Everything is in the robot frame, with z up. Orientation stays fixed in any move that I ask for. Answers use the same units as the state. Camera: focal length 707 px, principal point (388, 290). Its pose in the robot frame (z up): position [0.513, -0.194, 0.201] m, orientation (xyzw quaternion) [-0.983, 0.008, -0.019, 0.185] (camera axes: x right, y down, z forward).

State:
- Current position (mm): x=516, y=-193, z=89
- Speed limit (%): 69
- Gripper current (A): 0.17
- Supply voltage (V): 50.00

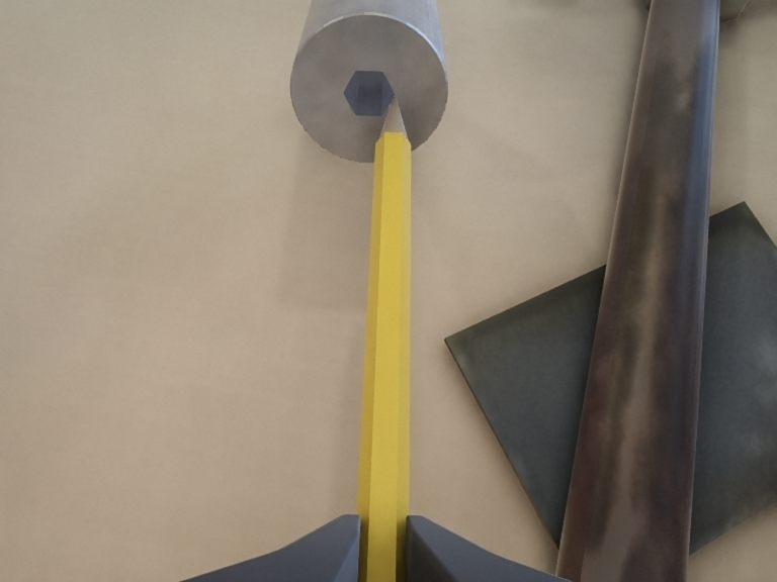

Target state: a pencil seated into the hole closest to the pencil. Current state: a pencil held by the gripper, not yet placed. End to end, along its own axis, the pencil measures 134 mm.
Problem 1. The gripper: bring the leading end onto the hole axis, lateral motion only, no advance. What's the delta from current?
x=-6, y=0, z=0
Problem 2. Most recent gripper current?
0.17 A
